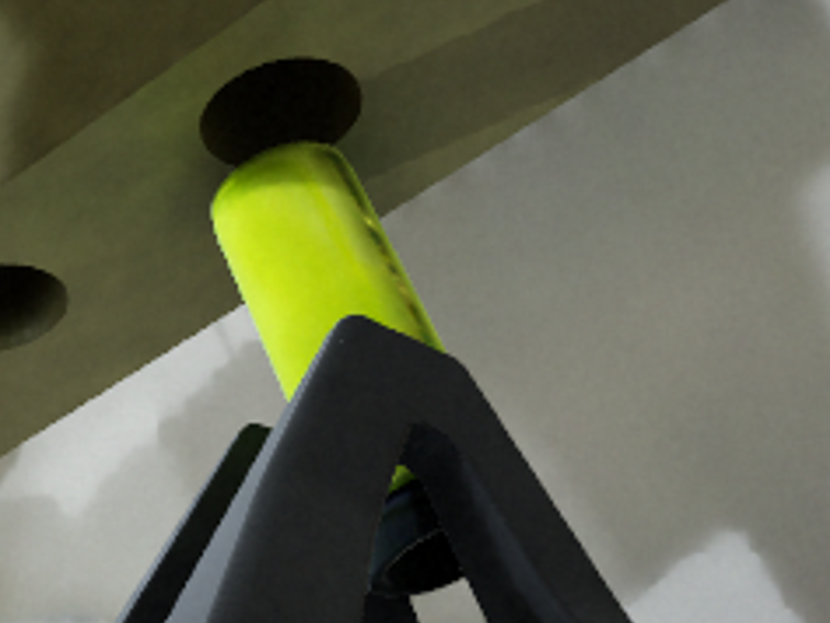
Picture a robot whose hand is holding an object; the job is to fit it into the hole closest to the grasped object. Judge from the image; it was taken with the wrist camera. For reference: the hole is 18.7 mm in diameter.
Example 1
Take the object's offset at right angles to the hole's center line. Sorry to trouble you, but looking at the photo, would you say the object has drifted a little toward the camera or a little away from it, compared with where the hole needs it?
away
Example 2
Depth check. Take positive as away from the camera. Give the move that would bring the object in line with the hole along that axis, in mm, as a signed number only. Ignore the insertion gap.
-9.5
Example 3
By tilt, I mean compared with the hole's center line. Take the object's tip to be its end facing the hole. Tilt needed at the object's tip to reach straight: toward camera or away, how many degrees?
Away, 2°
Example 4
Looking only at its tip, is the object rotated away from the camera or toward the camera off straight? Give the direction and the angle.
Toward the camera, 2°
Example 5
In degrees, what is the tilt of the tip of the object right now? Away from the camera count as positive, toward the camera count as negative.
-2°
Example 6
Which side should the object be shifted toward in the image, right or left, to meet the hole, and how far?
Right, 2.8 mm
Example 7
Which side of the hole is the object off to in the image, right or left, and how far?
Left, 2.8 mm
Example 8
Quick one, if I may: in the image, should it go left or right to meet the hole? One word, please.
right
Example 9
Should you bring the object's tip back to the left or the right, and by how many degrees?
The right, 7°
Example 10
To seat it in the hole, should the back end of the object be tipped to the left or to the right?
left
